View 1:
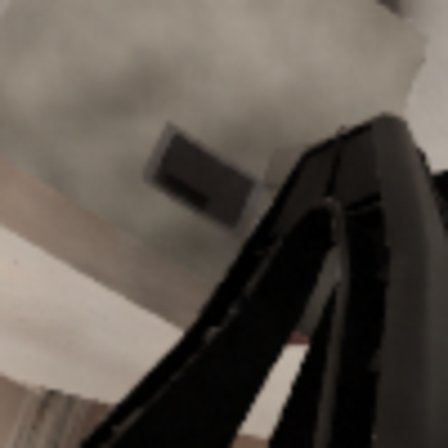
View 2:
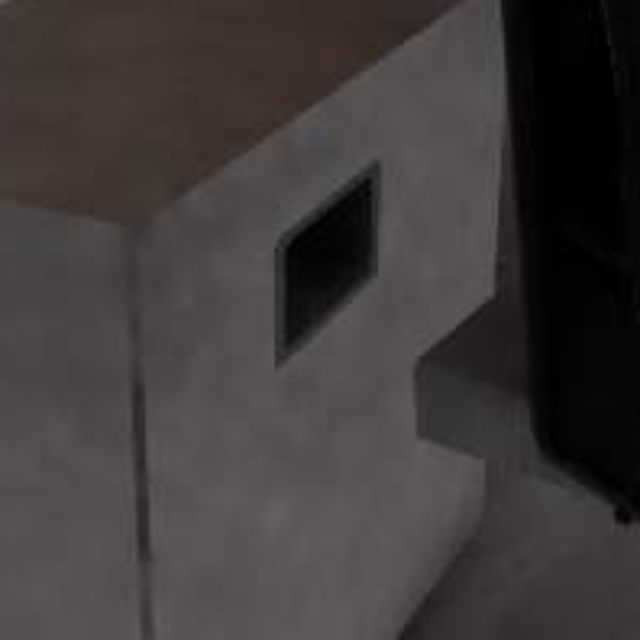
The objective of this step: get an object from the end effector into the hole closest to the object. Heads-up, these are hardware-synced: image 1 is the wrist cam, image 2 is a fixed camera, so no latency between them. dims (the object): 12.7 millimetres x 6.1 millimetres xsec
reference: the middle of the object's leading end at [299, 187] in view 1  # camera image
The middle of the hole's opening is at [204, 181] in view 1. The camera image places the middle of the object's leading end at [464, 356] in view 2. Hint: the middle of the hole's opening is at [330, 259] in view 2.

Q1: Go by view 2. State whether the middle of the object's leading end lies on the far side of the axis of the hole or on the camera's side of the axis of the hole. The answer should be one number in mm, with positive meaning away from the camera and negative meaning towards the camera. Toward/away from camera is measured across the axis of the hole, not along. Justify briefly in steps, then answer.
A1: View 2: leading end at [464, 356], hole at [330, 259]
View 1: leading end at [299, 187], hole at [204, 181]
Let g be the gap along the axis, d the offset away from view 2's camera, and s the offset downward in view 2
s ≈ 4.9 mm
In view 2 it looks 10.6 mm out along the axis: 0.92 g + 0.39 d - 0.01 s = 10.6
In view 1 it looks 5.5 mm across the axis (down is positive): -0.97 d - 0.23 s = 5.5
Solving: g = 14.5 mm, d = -6.8 mm
Answer: -6.8
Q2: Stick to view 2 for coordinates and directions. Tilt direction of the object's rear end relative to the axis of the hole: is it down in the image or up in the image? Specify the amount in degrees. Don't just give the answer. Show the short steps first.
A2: Leading end at [464, 356]
10 mm back along its center line: [590, 396]
If it were straight, that would be at [601, 386]
The difference has a component of 11.5 px down in the image
At about 14.76 px/mm, that's 11.5 / 14.76 = 0.8 mm
Its rear end leans asin(0.8 / 10) = 5° that way, so its leading end points up in the image
Answer: down, 5 deg
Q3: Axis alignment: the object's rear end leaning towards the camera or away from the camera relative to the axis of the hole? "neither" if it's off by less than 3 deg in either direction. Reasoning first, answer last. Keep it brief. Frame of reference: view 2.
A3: If it were straight, the object would be seen about 72° from end-on
It's seen about 62° from end-on
Its rear end leans 72 - 62 = 10° towards the camera, so its leading end points away from the camera
Answer: towards
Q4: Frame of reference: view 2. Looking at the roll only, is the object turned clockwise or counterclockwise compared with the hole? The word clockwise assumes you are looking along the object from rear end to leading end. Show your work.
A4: Across its leading end, its midline runs from [463, 319] to [465, 393]
Matched to the hole, that would run from [466, 317] to [463, 394]
So it's rolled about 6° counterclockwise
Answer: counterclockwise
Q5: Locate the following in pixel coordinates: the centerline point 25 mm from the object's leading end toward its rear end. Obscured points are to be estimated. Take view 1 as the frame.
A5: [427, 174]
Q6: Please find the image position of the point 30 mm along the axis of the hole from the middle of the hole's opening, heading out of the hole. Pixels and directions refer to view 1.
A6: [308, 142]
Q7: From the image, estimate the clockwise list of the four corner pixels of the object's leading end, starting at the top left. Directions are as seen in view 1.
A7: [274, 148], [336, 186], [324, 224], [260, 187]
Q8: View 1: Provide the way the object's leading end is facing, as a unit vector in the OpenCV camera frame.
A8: [-0.64, 0.20, 0.74]
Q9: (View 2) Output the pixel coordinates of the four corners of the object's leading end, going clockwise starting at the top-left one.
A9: [412, 362], [511, 279], [512, 351], [416, 437]
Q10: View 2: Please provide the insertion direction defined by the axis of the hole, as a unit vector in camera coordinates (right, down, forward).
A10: [-0.93, -0.18, 0.31]
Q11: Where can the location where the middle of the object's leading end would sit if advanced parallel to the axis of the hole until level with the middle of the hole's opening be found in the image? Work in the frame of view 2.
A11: [280, 316]
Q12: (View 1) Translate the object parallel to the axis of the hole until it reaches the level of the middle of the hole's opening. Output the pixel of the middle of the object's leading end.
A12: [251, 202]
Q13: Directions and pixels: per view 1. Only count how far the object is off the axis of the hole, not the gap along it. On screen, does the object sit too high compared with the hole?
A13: No
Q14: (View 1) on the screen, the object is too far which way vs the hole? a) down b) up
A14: a
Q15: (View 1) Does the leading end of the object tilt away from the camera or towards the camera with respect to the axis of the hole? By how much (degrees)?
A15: towards, 7 deg
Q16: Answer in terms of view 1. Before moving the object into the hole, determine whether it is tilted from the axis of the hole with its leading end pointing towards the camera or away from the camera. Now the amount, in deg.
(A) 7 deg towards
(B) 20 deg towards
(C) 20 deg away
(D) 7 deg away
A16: A
